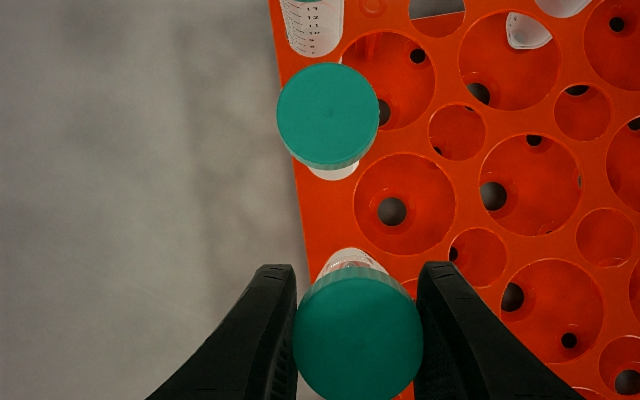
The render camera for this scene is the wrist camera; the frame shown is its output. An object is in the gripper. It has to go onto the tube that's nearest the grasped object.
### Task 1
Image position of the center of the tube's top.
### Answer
(353,297)
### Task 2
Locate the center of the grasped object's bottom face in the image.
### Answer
(356,328)
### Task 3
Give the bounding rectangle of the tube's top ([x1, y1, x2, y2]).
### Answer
[312, 255, 395, 339]
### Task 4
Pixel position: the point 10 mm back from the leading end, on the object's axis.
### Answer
(358,343)
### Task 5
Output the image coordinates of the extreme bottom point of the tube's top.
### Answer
(354,339)
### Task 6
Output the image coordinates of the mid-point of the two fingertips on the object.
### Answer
(355,303)
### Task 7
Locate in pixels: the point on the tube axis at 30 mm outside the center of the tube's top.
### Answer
(357,312)
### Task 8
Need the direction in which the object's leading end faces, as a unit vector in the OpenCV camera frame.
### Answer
[0.03, -0.06, 1.00]
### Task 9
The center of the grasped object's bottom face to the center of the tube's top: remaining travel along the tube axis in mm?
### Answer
Hard to tell when looking along the axis: roughly 16 to 32 mm. A side view would settle it.
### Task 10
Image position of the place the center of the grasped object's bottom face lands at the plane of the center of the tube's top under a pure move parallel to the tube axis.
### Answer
(354,316)
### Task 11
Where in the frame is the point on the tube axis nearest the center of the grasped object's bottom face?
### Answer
(355,306)
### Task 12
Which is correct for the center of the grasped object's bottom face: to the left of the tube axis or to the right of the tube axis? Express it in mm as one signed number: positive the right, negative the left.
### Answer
+0.2
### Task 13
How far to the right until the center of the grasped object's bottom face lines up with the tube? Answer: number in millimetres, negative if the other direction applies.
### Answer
-0.2
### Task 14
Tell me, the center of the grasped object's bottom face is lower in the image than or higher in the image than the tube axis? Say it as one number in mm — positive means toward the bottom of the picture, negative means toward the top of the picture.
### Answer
+3.7
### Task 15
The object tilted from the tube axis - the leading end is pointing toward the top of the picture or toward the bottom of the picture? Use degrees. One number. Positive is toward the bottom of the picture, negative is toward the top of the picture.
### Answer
-7
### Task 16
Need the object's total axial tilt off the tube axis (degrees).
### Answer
7
